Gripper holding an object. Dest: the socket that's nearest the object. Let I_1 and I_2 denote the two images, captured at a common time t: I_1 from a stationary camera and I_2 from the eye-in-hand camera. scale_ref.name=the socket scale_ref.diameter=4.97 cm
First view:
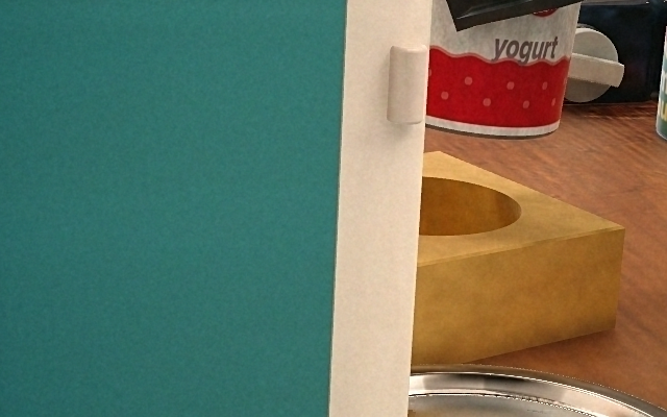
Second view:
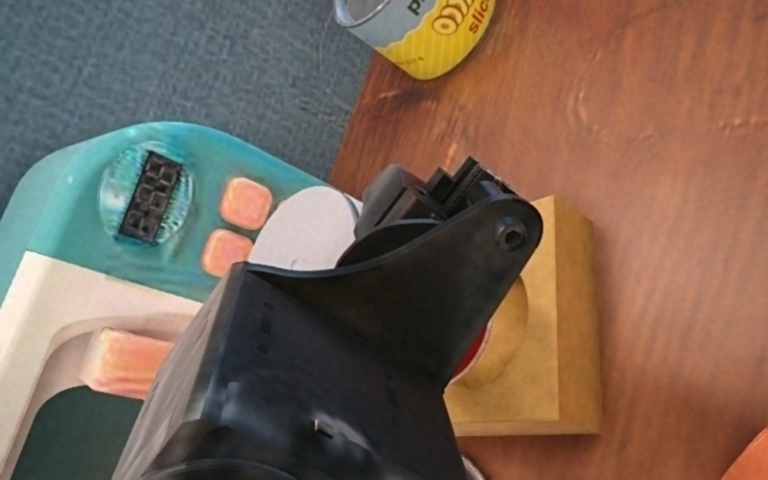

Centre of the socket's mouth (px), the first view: (422, 204)
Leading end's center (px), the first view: (468, 115)
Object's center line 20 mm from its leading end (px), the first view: (480, 35)
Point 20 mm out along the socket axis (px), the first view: (427, 126)
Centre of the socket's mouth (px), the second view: (469, 318)
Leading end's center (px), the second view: (436, 319)
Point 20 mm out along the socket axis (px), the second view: (431, 303)
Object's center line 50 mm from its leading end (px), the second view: (322, 276)
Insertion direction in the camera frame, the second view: [0.72, 0.34, 0.61]
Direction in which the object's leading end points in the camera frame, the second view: [0.67, 0.32, 0.67]
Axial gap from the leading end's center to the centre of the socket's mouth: 24.0 mm
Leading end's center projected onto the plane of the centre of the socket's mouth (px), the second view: (483, 337)
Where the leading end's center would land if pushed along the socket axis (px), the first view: (461, 209)

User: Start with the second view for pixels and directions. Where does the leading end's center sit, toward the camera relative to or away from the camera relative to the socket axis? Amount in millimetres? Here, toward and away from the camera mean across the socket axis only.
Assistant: Toward, 9.1 mm

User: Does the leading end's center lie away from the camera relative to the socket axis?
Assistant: No

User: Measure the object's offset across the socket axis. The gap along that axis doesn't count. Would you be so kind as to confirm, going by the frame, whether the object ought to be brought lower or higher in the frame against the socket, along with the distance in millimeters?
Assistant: Higher, 4.4 mm

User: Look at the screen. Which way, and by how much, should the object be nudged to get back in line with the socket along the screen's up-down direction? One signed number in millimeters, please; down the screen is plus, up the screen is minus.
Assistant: -4.4 mm

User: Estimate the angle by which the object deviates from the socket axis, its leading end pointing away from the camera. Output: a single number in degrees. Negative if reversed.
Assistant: 5

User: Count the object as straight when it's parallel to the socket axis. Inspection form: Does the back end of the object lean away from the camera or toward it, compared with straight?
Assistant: The back end leans 5° toward the camera.
